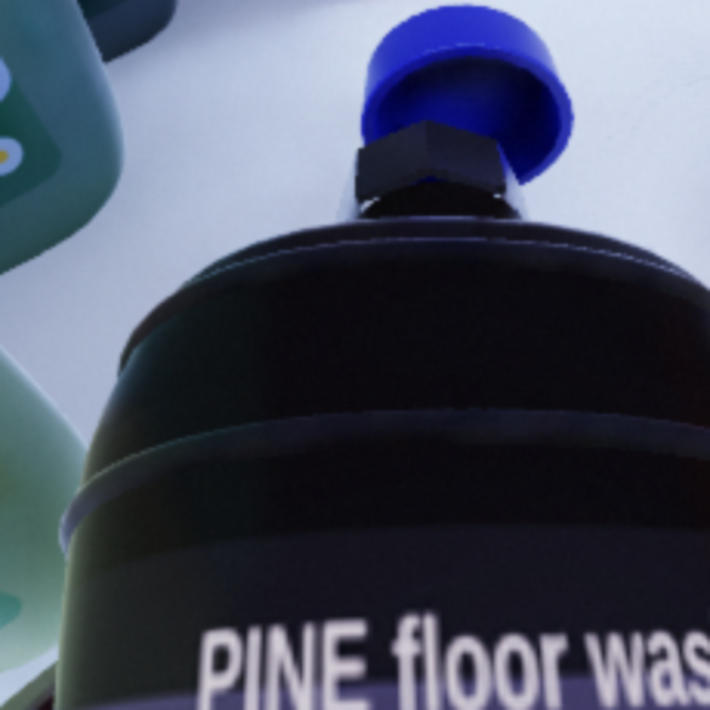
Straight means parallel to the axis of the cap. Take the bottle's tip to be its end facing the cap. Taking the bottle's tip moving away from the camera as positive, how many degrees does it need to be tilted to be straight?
-9.0°

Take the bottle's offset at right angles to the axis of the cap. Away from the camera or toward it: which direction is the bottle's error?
Away from the camera.

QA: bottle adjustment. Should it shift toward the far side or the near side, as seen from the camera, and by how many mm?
Near side, 4 mm

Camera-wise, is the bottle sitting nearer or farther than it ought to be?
farther

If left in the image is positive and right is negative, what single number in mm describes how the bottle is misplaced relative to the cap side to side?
+7 mm

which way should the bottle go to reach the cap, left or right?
right

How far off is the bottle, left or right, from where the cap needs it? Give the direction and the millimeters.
7 mm left
